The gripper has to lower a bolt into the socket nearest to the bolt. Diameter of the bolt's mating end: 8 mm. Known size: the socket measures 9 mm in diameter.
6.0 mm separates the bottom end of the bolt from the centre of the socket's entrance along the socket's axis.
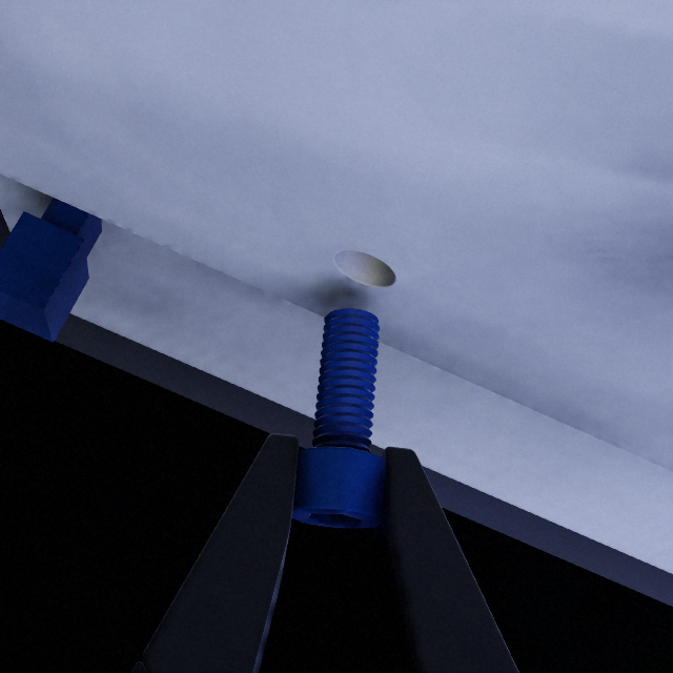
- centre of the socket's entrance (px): (364,269)
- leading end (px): (352,320)
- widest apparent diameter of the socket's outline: 63 px
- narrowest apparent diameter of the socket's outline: 29 px
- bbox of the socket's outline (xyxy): [334, 251, 394, 287]
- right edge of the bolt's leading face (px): (380,324)
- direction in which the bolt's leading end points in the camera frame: [0.09, -0.91, 0.39]
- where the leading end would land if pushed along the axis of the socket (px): (366,285)
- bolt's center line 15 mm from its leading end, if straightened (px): (314,414)
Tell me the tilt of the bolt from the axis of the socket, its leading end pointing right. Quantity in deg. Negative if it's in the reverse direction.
-15
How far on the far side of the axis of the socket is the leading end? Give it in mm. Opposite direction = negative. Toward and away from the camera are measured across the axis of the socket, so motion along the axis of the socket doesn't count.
4.4
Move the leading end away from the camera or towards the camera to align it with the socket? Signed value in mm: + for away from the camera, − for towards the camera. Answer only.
-4.4
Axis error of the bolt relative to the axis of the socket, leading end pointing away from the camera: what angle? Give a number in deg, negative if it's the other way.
3
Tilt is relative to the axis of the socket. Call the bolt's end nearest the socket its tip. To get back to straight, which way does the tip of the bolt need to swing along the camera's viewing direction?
Toward the camera
